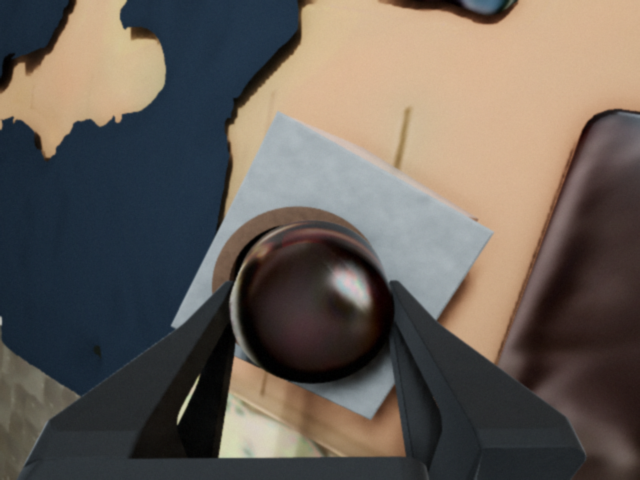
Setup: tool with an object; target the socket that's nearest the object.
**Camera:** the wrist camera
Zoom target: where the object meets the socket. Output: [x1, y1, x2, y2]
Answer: [130, 100, 460, 430]
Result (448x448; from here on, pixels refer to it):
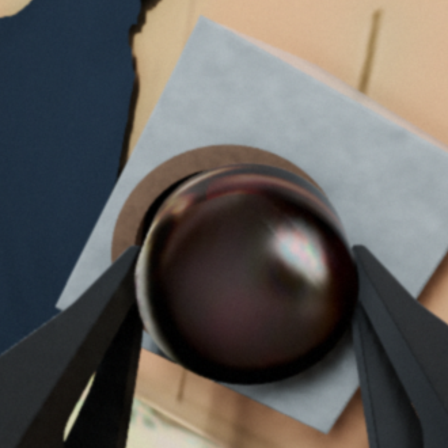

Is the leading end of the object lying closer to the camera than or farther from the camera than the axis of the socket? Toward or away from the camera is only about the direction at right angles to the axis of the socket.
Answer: Closer

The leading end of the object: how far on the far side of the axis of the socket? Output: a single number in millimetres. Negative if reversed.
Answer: -6
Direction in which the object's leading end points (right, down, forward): [-0.01, -0.36, 0.93]
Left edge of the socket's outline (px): (133, 254)

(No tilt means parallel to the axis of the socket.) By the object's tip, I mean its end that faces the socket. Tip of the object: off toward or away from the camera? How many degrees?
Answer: Toward, 7°
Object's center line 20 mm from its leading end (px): (246, 296)
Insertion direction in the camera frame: [-0.01, -0.25, 0.97]
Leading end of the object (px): (247, 256)
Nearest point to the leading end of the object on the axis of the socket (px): (227, 275)
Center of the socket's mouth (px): (228, 259)
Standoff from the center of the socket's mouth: 11 mm
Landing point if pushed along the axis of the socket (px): (247, 242)

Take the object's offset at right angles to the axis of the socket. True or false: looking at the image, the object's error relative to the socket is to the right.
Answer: True
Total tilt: 7°
